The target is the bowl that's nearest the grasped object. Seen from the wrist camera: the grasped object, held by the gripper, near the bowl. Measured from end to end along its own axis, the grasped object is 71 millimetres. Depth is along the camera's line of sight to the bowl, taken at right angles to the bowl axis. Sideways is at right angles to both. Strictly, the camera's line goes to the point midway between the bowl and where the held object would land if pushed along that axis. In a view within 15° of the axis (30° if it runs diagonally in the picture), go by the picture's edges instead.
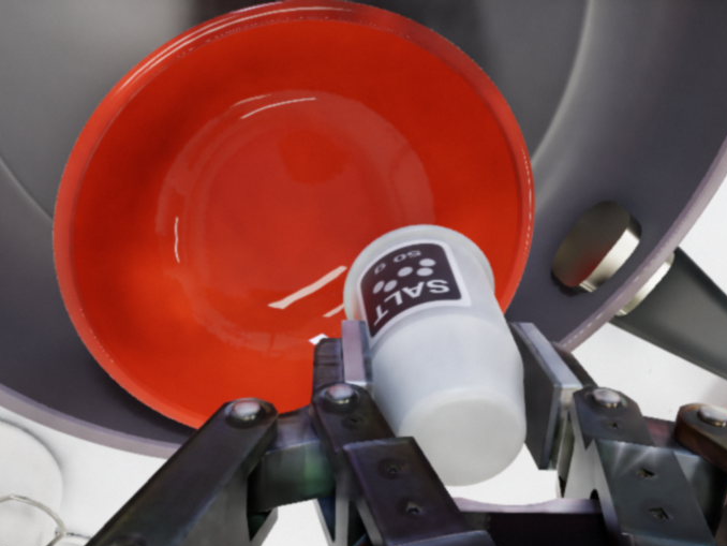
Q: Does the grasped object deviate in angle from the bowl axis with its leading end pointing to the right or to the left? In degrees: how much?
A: right, 8°

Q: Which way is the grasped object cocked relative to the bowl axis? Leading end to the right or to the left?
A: right

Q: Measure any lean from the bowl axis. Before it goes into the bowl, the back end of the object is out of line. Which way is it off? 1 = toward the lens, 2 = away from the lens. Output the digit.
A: 1

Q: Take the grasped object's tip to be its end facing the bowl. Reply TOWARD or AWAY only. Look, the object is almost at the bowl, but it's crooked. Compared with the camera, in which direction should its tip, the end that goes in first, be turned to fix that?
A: TOWARD
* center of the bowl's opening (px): (311, 265)
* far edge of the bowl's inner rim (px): (391, 407)
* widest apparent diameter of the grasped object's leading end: 149 px
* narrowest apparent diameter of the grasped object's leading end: 130 px
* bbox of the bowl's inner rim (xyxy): [69, 18, 522, 432]
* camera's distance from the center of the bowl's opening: 21.1 cm
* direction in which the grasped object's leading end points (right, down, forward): [-0.01, -0.47, 0.88]
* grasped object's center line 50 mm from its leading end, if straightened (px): (482, 395)
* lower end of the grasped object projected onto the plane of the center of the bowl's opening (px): (393, 255)
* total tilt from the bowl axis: 12°
